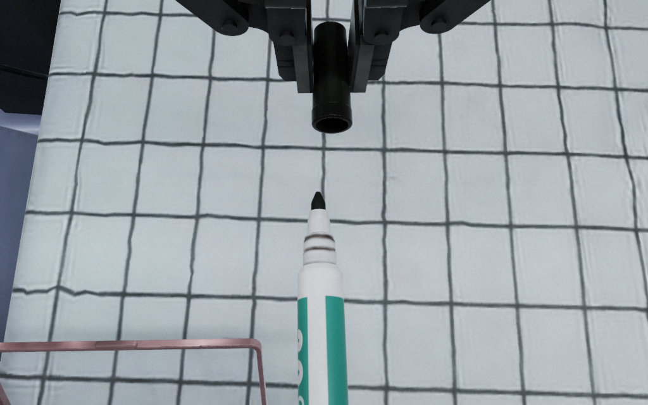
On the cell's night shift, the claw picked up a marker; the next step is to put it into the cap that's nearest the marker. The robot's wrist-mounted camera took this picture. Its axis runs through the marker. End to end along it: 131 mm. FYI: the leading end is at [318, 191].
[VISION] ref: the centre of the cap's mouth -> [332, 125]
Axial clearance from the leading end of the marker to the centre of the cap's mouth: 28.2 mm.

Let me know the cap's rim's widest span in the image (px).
32

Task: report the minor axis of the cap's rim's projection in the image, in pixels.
14

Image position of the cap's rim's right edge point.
[348, 125]

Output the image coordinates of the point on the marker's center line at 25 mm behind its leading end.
[319, 256]

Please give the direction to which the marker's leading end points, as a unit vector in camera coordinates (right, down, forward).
[-0.03, -0.93, 0.37]

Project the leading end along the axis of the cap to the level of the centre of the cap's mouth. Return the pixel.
[317, 123]

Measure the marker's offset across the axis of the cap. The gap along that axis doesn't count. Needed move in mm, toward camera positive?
-2.0 mm

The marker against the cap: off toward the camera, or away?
toward the camera

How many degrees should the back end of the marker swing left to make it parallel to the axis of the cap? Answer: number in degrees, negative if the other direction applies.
1

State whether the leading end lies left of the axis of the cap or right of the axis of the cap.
Left

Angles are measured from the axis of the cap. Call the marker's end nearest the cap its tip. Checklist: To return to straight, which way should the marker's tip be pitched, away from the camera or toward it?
The tip should be pitched 4° toward the camera.

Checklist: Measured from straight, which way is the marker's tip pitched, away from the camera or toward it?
The tip is pitched 4° away from the camera.
